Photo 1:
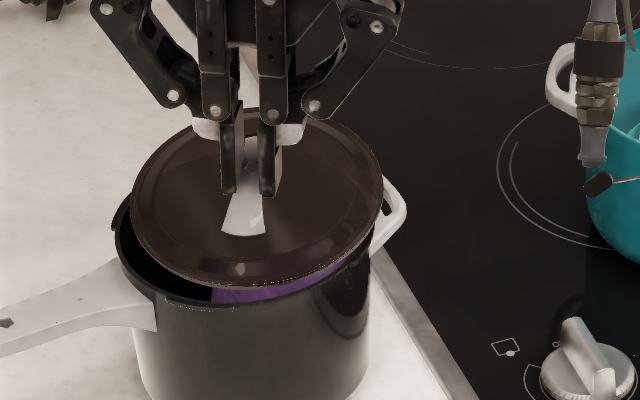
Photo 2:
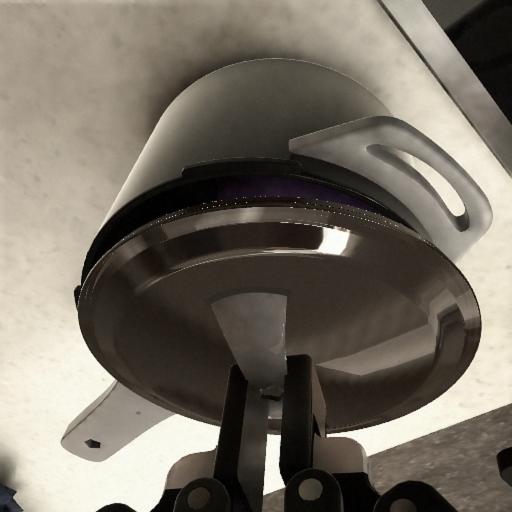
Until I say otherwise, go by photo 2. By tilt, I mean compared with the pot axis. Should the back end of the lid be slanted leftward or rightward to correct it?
It should be slanted leftward.
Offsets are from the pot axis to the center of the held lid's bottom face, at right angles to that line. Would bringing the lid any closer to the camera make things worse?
Yes
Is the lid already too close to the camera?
Yes
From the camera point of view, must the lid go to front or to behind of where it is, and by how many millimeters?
To behind, 7.1 mm
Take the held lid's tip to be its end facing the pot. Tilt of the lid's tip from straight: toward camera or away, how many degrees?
Toward, 7°
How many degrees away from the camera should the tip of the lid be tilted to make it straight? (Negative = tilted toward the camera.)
7°
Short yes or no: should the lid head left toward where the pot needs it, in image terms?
Yes
